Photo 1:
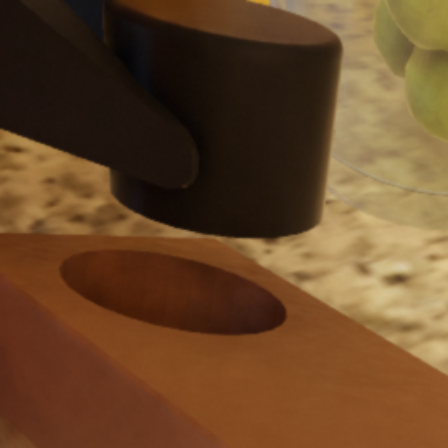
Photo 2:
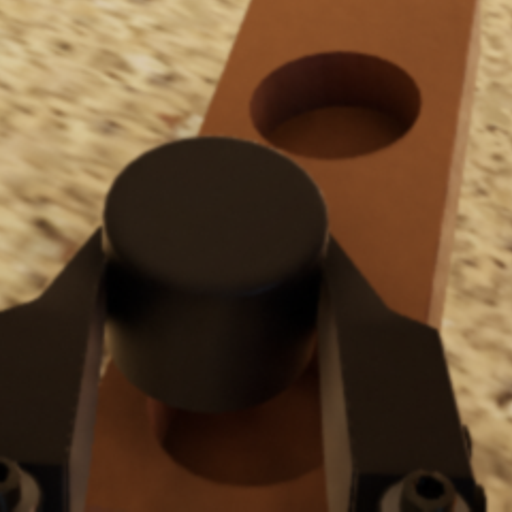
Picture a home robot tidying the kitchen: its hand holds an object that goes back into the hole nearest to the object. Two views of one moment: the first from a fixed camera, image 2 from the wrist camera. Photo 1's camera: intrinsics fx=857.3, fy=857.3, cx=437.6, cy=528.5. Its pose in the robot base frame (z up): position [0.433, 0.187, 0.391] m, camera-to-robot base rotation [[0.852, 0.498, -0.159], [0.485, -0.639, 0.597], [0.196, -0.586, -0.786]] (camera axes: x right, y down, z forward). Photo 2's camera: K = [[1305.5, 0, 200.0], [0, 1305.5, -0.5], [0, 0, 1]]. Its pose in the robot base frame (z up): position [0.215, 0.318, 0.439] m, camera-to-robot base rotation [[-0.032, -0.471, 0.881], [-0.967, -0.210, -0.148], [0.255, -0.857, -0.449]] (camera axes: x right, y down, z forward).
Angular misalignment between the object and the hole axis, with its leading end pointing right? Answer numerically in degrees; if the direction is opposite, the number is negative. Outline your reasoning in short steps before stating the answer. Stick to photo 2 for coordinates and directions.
Leading end at [210, 325]
20 mm back along its center line: [215, 226]
If it were straight, that would be at [193, 225]
The difference has a component of 21.7 px right
At about 7.25 px/mm, that's 21.7 / 7.25 = 3.0 mm
Its back end leans asin(3.0 / 20) = 9° that way, so its leading end points left
So: -9
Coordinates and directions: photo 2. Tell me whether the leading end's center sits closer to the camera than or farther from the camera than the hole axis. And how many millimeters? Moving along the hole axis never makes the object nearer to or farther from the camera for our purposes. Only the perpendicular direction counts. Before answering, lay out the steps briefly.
Photo 2: leading end at [210, 325], hole at [255, 391]
Photo 1: leading end at [219, 196], hole at [178, 289]
Let g be the gap along the axis, d the offset away from photo 2's camera, and s the offset to the right in photo 2
s ≈ -5.1 mm
In photo 2 it looks 10.2 mm out along the axis: 0.64 g + 0.77 d + 0.01 s = 10.2
In photo 1 it looks 14.5 mm out along the axis: 0.95 g - 0.17 d - 0.27 s = 14.5
Solving: g = 14.1 mm, d = 1.6 mm
So: farther, 1.6 mm
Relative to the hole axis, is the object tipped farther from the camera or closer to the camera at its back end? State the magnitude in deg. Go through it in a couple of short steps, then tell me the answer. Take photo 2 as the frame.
Leading end at [210, 325]
20 mm back along its center line: [215, 226]
If it were straight, that would be at [193, 225]
The difference has a component of 3.3 px closer to the camera
At about 5.05 px/mm, that's 3.3 / 5.05 = 0.7 mm
Its back end leans asin(0.7 / 20) = 2° that way, so its leading end points farther from the camera
So: closer, 2 degrees
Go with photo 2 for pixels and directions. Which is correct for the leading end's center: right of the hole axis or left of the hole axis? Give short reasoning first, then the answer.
Leading end at [210, 325], hole at [255, 391]
Gap along the axis ≈ 14.1 mm
Pushed straight in, it lands at [220, 388]
Its miss has a component of 33.4 px left
Scale that way ≈ 6.58 px/mm
Offset = 33.4 / 6.58 = 5.1 mm
So: left
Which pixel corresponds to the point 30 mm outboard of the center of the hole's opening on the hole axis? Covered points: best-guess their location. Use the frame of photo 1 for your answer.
[207, 76]
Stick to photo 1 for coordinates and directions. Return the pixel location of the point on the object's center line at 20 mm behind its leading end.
[226, 47]
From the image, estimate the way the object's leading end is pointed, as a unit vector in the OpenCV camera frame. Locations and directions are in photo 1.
[-0.20, 0.77, 0.61]
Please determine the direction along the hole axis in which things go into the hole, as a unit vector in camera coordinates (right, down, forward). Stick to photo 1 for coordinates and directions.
[-0.28, 0.83, 0.49]
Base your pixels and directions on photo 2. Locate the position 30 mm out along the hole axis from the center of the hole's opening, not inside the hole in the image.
[234, 249]
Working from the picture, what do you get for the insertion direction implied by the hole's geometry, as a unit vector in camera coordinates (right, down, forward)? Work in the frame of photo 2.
[0.12, 0.82, 0.55]
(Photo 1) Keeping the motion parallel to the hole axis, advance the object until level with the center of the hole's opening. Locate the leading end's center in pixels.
[205, 288]
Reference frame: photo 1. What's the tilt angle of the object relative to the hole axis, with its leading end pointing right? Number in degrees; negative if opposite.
+6
